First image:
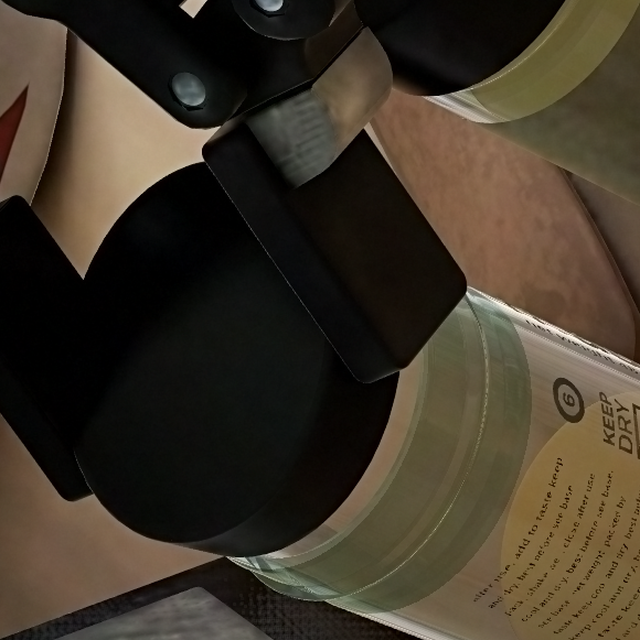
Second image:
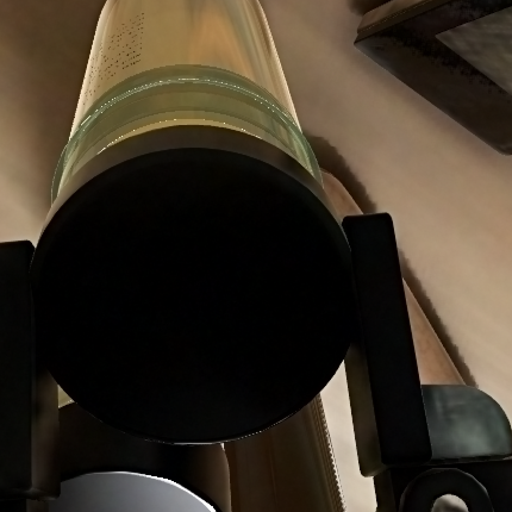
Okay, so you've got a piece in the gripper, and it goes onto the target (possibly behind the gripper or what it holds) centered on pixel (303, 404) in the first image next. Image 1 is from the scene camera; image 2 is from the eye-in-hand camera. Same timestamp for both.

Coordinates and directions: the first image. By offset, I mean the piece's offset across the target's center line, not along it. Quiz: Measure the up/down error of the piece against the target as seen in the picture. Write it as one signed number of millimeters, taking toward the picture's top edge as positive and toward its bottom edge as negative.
+3 mm
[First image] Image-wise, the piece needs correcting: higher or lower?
Lower
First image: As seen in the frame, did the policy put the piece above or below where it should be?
Above
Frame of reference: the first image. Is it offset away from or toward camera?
Away
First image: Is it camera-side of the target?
No.
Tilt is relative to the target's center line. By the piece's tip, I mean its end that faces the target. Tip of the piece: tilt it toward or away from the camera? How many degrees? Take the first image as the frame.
Toward, 5°
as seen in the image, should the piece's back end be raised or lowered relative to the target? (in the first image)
it should be raised.
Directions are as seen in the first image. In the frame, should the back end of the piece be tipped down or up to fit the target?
up
